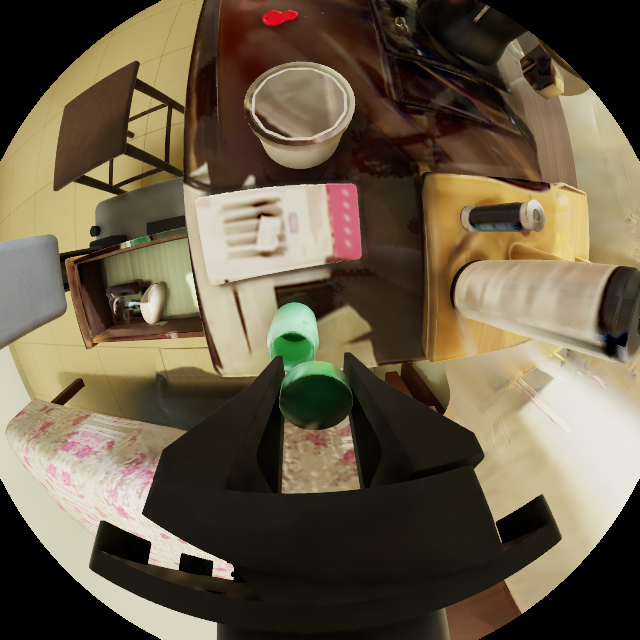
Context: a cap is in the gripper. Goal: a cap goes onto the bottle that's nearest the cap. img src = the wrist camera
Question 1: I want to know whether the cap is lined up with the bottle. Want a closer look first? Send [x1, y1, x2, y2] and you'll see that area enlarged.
[230, 300, 400, 470]
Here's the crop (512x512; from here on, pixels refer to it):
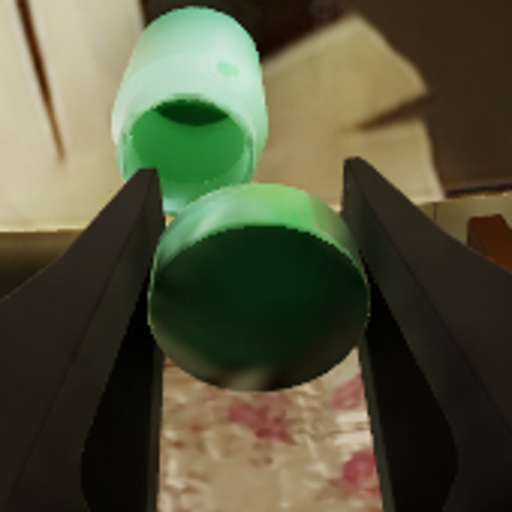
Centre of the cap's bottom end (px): (256, 269)
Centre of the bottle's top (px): (186, 159)
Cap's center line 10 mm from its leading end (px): (259, 313)
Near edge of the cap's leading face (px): (259, 180)
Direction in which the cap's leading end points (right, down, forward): [-0.06, -0.34, 0.94]
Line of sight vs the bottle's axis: 27°
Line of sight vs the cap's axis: 36°
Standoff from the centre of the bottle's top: 27.7 mm
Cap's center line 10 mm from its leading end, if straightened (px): (259, 312)
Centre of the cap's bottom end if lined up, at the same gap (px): (178, 247)
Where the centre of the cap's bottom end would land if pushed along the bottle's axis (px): (249, 178)

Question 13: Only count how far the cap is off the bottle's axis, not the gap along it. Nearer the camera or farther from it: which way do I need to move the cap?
Nearer the camera.

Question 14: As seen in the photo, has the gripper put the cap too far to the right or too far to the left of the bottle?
It has put it too far to the right.

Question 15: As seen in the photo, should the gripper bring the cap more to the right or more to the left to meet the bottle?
It should bring it more to the left.

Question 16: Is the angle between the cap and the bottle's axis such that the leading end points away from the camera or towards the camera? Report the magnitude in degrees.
1° towards
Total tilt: 1°
